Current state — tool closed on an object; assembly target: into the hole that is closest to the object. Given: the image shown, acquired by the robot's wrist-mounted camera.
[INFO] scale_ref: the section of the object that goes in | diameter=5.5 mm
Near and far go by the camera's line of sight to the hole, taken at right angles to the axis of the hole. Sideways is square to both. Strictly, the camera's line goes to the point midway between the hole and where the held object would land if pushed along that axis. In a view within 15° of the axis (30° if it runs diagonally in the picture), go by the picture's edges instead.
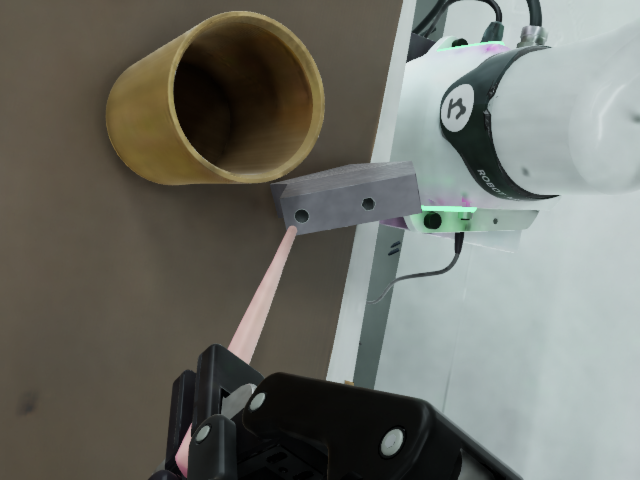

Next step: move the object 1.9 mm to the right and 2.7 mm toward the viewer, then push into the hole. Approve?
Not yet. That move goes the wrong way. Move the object 1.9 mm to the right and 2.7 mm away from the viewer. Then guide it straight in.
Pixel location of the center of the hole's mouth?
(301, 216)
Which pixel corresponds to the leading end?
(292, 229)
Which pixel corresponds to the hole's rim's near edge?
(304, 209)
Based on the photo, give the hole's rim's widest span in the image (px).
14 px
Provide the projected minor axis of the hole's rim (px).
13 px
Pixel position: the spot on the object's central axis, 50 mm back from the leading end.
(281, 256)
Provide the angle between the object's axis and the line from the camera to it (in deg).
15.9°
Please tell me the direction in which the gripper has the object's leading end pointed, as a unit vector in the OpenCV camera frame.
[0.07, -0.27, 0.96]
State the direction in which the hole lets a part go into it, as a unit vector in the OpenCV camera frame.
[0.07, -0.28, 0.96]
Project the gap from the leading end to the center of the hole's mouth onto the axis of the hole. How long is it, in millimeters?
42.3 mm
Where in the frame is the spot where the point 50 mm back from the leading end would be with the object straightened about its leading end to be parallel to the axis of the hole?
(281, 257)
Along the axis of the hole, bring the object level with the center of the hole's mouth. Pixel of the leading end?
(300, 210)
